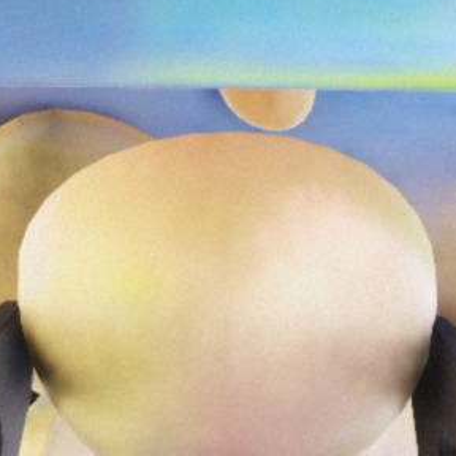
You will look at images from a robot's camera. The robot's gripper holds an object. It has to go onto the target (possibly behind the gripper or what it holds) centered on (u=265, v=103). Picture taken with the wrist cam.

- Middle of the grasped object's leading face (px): (229, 284)
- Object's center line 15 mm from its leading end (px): (226, 384)
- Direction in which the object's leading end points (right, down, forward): [0.01, -0.61, 0.79]
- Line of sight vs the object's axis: 52 degrees
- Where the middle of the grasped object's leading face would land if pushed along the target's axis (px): (234, 87)

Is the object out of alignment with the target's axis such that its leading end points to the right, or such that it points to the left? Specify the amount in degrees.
0 degrees

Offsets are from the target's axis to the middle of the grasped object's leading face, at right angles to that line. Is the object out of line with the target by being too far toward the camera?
Yes

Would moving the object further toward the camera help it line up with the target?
No

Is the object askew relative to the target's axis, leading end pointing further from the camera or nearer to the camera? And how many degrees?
Nearer, 2 degrees
